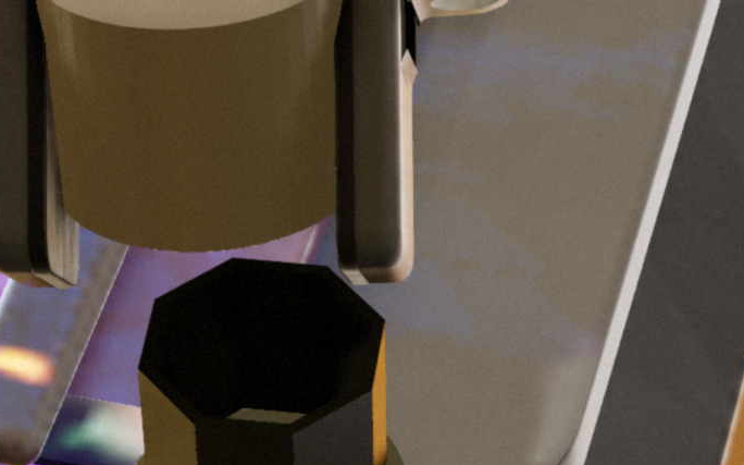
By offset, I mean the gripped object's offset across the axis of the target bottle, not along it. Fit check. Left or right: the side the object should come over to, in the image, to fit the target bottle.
Right
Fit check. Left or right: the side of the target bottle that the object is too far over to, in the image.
Left
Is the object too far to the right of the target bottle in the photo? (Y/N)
N
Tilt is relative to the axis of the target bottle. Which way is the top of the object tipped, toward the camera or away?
away
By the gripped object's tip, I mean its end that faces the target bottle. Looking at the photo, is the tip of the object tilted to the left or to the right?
To the right.
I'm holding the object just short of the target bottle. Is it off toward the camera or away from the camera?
It's off away from the camera.
